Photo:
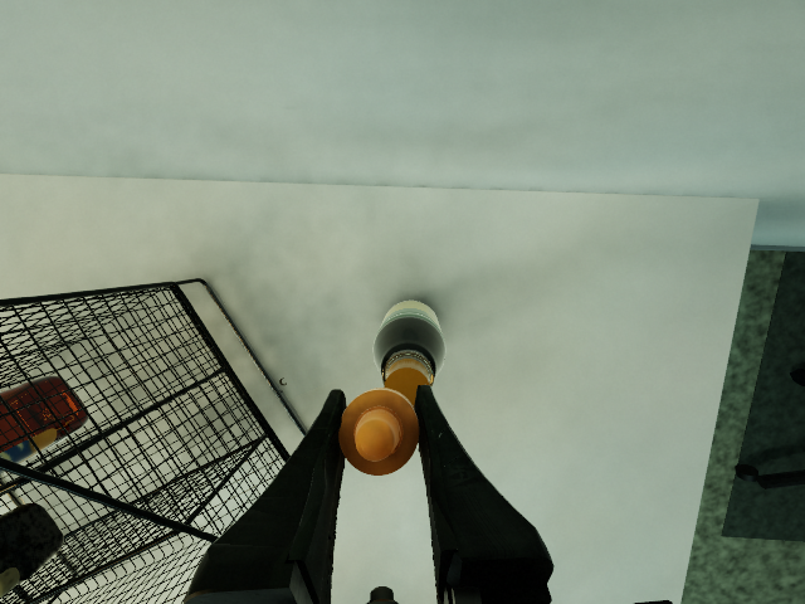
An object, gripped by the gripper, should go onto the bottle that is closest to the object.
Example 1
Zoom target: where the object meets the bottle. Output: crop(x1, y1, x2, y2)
crop(180, 244, 540, 604)
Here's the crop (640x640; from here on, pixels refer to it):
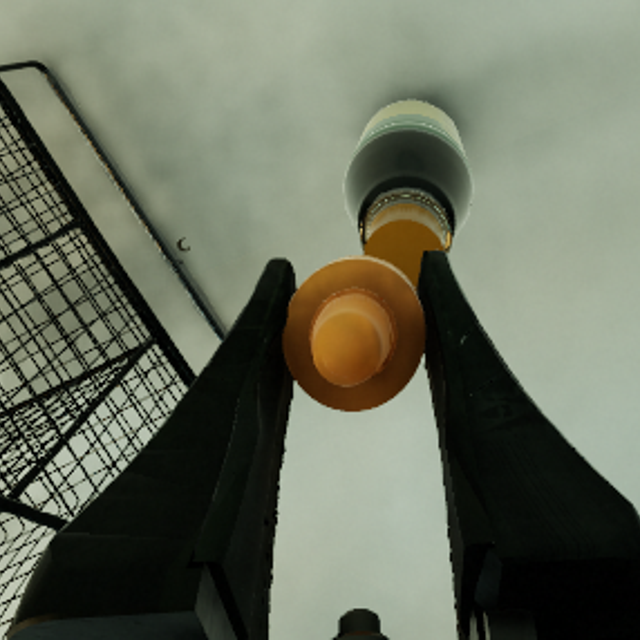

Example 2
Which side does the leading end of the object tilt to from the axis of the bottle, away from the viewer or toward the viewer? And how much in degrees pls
25° away

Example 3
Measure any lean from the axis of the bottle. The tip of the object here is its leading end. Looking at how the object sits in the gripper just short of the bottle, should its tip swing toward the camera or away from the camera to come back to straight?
Its tip should swing 25° toward the camera.

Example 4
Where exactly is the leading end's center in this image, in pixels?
(358, 324)

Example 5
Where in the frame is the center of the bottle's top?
(403, 258)

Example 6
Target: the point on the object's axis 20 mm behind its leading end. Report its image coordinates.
(354, 334)

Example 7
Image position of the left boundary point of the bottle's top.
(362, 253)

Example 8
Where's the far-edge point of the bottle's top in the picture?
(399, 297)

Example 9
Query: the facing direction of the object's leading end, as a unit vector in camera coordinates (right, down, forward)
[-0.03, 0.27, 0.96]

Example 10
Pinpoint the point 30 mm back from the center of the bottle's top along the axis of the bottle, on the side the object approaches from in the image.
(401, 308)

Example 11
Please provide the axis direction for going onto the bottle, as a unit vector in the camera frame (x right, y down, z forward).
[0.04, -0.16, 0.99]

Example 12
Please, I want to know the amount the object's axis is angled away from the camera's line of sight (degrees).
6

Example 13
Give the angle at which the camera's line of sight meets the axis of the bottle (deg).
25

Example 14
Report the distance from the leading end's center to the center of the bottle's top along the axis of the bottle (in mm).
40.8

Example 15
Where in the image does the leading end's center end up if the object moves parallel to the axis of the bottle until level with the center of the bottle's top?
(371, 252)
